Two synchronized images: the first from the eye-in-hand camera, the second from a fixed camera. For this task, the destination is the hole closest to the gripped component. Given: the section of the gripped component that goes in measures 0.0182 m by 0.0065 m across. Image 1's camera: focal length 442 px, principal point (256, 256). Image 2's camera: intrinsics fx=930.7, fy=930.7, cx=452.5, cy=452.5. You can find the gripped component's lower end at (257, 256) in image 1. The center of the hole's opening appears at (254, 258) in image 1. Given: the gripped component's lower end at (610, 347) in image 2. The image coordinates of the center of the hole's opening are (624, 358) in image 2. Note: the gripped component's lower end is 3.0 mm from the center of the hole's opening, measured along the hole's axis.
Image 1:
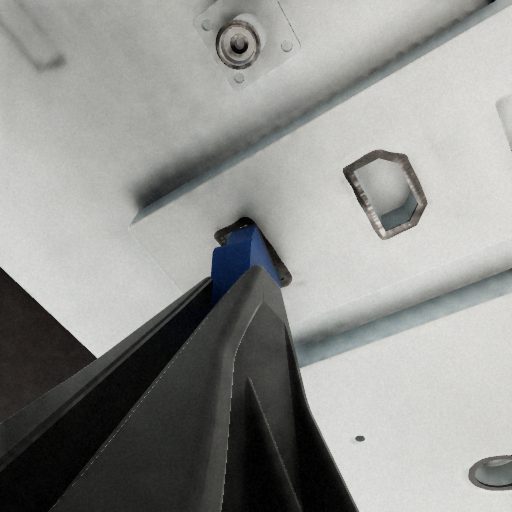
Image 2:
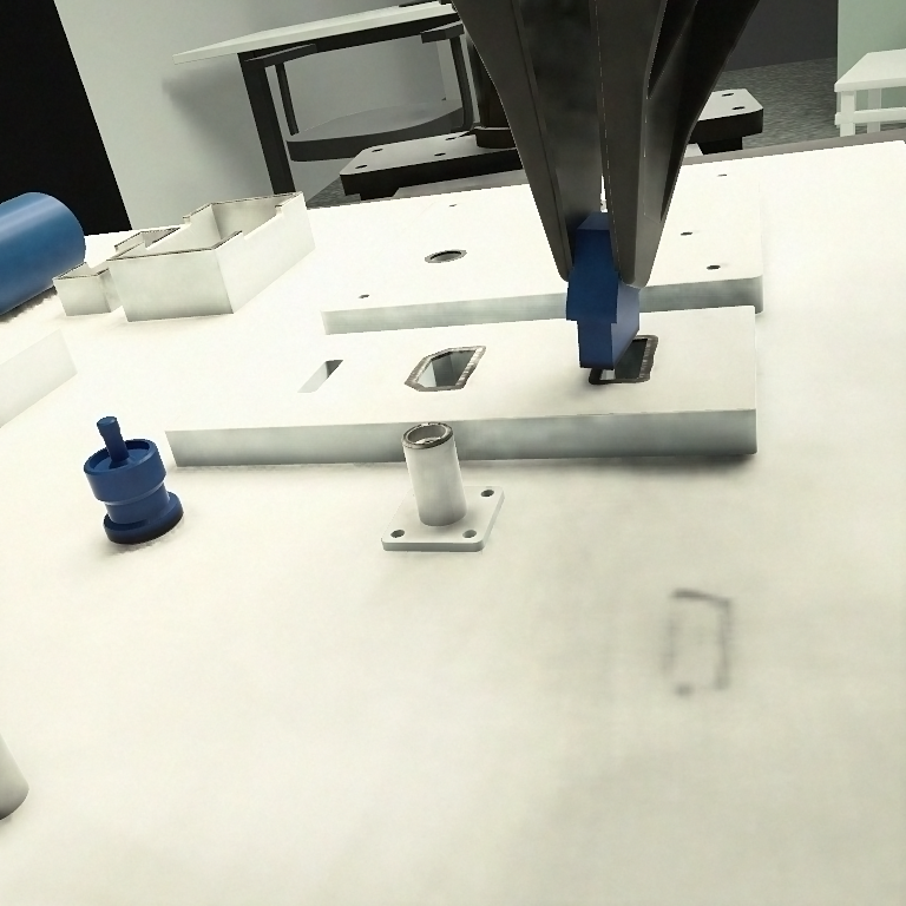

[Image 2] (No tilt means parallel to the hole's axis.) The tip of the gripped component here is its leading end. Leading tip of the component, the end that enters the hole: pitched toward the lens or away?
Away
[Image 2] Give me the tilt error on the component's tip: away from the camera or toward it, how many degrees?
Away from the camera, 3°
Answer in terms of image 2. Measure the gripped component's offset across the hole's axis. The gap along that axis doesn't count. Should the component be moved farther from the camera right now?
Yes
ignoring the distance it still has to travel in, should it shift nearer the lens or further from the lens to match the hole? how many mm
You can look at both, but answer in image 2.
further from the lens, 1.0 mm
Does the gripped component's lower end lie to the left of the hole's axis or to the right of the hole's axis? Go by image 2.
Left
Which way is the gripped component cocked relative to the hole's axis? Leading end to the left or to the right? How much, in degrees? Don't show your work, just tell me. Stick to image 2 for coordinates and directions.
3° left
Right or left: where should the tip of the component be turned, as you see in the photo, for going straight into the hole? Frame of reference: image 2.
right
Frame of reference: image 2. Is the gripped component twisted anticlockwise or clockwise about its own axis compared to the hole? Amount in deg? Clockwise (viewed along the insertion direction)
10° clockwise
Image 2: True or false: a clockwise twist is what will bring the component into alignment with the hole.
False
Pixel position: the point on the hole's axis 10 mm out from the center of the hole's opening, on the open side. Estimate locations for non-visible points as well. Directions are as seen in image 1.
(250, 280)
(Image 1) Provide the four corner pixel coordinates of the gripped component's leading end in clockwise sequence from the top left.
(232, 229), (256, 223), (281, 282), (259, 287)
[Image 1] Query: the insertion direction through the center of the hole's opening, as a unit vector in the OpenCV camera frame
[0.10, -0.54, 0.84]
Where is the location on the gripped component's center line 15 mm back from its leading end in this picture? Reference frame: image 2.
(607, 275)
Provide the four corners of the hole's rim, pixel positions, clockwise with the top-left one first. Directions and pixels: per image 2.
(610, 340), (648, 338), (639, 378), (598, 380)
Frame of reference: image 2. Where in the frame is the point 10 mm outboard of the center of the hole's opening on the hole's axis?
(619, 310)
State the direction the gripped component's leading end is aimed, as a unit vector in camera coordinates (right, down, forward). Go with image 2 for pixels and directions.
[0.13, 0.85, 0.52]
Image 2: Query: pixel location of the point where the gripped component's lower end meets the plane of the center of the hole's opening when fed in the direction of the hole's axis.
(612, 361)
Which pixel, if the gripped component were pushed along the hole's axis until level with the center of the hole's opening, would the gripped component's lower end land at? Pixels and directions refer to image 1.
(258, 250)
